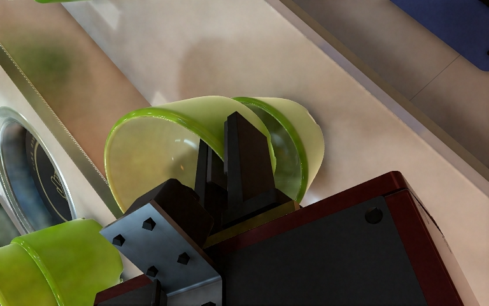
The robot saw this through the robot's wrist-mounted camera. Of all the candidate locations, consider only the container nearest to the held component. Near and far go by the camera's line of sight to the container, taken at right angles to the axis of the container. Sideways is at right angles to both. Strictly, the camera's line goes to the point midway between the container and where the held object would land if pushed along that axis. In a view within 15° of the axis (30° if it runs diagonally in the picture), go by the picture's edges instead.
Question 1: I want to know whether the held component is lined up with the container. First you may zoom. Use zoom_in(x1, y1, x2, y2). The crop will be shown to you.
zoom_in(80, 26, 360, 306)
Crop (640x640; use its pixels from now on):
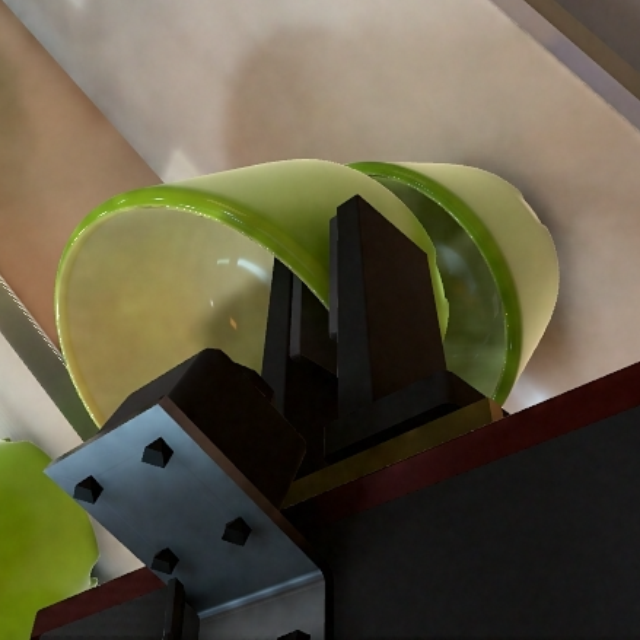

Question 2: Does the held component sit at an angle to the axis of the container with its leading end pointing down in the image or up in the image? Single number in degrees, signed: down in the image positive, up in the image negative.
-10

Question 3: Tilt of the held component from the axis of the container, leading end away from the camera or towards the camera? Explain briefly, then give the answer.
If it were straight, the held component would be seen about 42° from end-on
It's seen about 39° from end-on
Its rear end leans 42 - 39 = 3° towards the camera, so its leading end points away from the camera
Answer: away

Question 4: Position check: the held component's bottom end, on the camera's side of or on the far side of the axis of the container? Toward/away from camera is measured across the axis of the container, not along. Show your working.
Leading end at (327, 284), container at (373, 316)
Gap along the axis ≈ 13.1 mm
Pushed straight in, it lands at (349, 274)
Its miss has a component of 2.5 px away from the camera
Scale that way ≈ 2.09 px/mm
Offset = 2.5 / 2.09 = 1.2 mm
Answer: far side
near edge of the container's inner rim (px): (486, 263)
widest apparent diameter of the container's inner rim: 283 px
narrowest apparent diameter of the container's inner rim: 218 px
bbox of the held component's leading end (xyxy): [220, 157, 448, 394]
